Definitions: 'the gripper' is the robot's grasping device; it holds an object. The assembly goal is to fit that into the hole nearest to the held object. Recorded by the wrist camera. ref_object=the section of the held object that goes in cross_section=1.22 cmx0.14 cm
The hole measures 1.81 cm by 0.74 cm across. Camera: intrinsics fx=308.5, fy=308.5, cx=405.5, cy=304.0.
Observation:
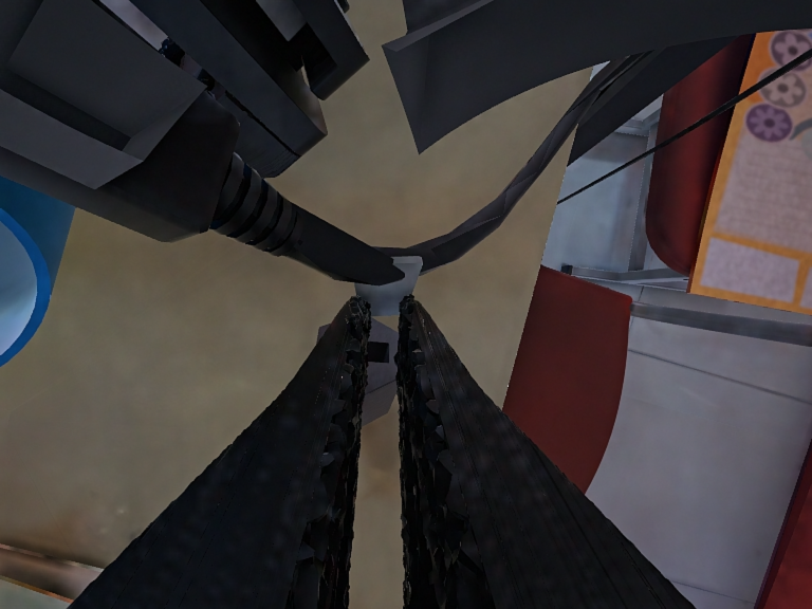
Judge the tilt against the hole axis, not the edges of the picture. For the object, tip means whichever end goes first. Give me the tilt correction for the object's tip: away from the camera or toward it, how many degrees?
Toward the camera, 23°
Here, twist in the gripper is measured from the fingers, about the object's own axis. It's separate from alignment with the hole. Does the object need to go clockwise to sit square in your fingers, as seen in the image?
Yes
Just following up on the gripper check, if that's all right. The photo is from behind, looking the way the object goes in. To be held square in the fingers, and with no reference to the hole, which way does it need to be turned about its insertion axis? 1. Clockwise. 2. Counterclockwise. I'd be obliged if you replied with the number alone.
1
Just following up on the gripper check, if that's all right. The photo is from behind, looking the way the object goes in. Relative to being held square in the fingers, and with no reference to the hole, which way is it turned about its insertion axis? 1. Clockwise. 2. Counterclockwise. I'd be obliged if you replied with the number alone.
2
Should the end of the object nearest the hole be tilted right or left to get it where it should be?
left
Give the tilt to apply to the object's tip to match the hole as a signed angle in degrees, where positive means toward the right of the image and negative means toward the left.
-3°
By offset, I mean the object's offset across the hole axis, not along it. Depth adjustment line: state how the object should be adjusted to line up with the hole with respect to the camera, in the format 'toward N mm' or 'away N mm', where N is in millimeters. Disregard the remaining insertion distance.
toward 0.8 mm
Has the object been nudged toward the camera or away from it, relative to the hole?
Away from it
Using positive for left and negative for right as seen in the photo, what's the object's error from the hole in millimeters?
-4.1 mm
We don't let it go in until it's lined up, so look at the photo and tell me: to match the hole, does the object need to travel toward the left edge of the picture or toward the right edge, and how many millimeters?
Toward the left edge, 4.1 mm
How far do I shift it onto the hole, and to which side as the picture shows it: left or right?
4.1 mm to the left
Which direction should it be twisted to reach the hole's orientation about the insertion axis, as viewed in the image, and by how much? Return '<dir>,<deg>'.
clockwise,6
